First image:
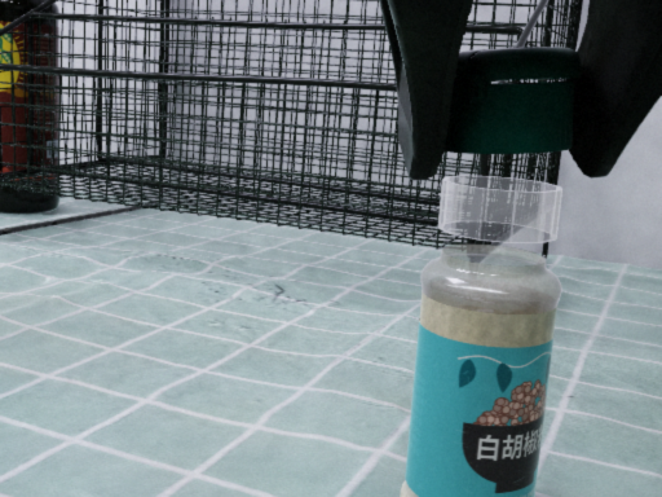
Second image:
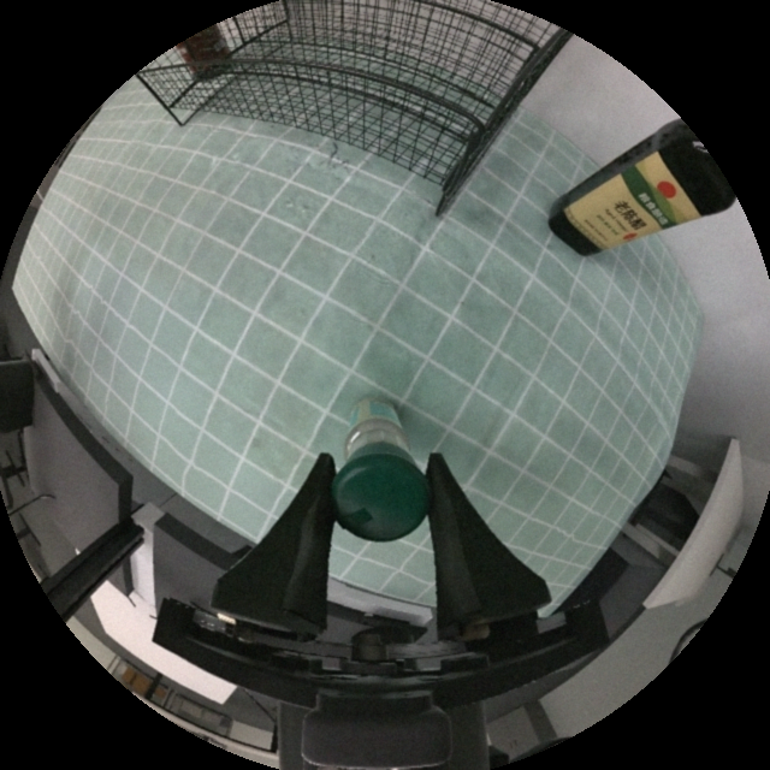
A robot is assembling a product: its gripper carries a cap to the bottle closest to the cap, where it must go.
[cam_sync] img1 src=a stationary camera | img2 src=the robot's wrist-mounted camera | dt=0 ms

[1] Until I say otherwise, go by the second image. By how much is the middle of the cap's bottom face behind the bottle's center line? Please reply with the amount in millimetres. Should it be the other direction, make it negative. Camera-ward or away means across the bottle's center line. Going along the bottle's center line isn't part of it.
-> 0
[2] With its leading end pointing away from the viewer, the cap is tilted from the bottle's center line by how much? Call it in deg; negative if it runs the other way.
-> 2
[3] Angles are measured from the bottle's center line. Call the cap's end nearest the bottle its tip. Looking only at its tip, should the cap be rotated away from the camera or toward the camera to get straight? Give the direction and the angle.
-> Toward the camera, 2°
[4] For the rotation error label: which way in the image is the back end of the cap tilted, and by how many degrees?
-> Left, 5°
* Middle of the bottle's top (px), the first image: [501, 183]
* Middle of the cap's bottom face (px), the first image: [504, 149]
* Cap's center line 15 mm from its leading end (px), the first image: [505, 90]
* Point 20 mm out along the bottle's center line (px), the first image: [509, 105]
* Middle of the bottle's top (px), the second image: [380, 470]
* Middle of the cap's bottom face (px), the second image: [381, 478]
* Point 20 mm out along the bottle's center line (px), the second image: [382, 490]
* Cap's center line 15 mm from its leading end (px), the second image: [379, 494]
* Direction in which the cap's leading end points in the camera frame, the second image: [0.02, -0.09, 1.00]
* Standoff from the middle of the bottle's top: 9 mm
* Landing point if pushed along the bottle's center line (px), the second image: [380, 470]
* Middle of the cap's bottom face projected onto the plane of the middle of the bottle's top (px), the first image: [501, 183]
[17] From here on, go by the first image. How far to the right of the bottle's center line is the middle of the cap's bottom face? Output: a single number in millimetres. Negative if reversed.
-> 0
